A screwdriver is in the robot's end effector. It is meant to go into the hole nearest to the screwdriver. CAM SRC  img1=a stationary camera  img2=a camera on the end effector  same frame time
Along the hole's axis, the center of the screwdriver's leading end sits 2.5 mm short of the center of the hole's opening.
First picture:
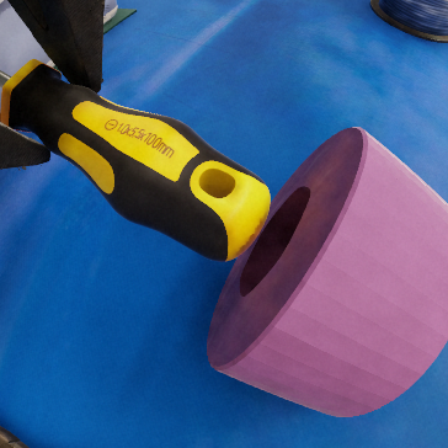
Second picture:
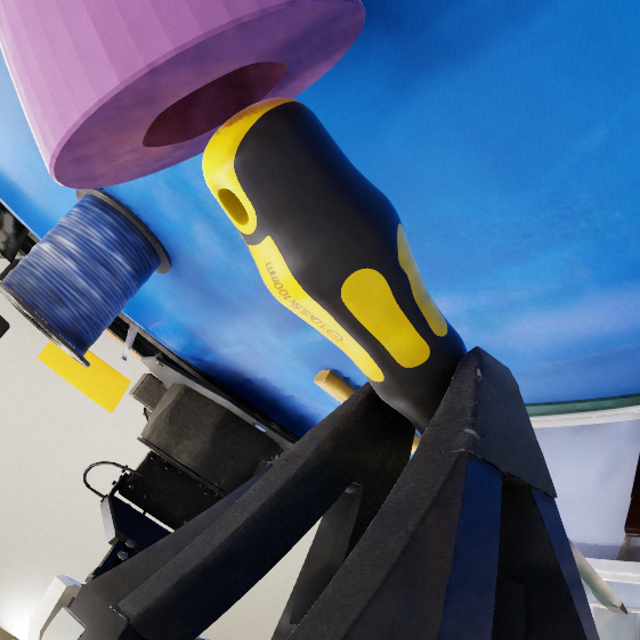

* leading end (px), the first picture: (259, 233)
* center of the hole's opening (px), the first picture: (271, 238)
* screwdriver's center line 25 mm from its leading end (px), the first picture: (175, 182)
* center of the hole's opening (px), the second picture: (215, 106)
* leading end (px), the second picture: (236, 114)
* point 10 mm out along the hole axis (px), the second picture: (241, 153)
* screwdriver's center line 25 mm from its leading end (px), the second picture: (312, 221)
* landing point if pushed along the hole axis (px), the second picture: (230, 103)
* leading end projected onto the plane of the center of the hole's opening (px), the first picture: (267, 238)

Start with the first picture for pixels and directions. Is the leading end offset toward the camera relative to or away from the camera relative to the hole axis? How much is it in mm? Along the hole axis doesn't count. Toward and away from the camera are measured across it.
4.0 mm away

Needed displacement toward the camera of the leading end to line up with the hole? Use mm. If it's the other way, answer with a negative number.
4.0

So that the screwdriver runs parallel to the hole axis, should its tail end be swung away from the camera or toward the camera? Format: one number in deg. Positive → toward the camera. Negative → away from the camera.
9

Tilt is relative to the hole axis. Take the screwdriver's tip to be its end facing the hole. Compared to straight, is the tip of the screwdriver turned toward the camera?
Yes
